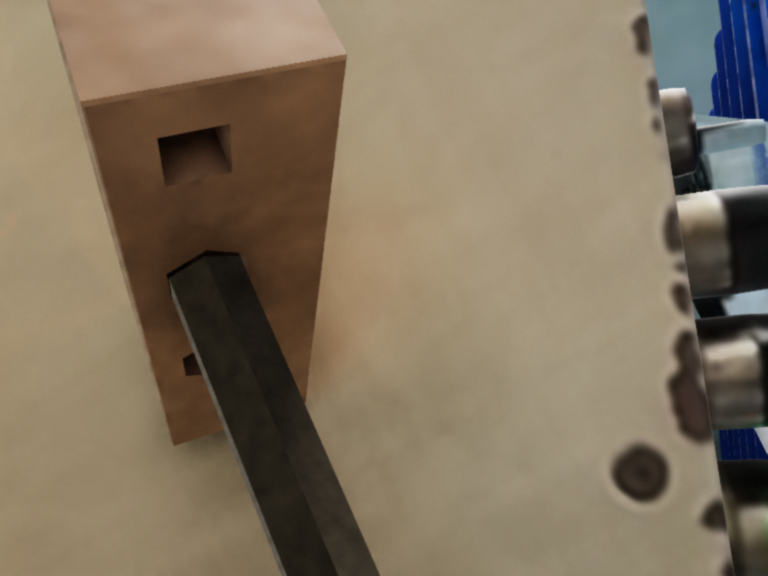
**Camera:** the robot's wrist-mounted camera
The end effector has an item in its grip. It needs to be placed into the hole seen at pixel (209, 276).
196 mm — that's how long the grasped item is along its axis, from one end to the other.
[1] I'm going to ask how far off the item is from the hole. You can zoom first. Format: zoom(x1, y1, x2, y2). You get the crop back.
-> zoom(0, 136, 440, 576)
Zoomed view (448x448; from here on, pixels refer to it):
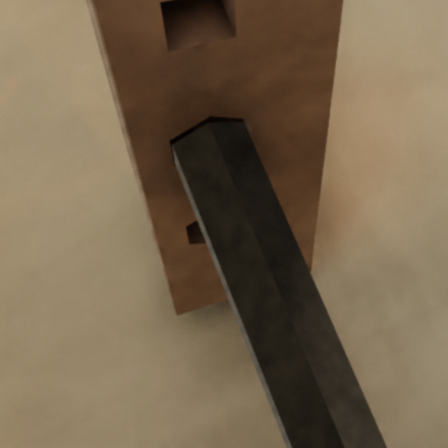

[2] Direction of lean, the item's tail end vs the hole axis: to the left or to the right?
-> Right

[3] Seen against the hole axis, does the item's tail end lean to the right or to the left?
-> Right

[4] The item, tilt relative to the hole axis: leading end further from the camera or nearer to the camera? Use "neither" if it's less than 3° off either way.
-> Nearer

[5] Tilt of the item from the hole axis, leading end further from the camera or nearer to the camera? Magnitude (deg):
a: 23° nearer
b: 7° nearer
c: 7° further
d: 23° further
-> b

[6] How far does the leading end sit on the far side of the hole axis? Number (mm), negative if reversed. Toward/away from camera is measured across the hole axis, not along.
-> -9.4

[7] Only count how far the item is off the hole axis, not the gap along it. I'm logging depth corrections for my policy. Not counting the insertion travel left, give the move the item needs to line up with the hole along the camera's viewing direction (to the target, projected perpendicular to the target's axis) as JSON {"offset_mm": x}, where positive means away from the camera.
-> {"offset_mm": 9.4}
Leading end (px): (209, 143)
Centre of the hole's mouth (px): (213, 142)
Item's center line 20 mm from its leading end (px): (270, 290)
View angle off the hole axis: 57°
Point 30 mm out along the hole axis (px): (285, 344)
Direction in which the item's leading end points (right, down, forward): [-0.43, -0.84, 0.34]
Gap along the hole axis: 5.9 mm
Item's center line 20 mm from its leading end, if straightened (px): (260, 287)
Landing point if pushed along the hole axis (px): (195, 105)
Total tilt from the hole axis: 7°
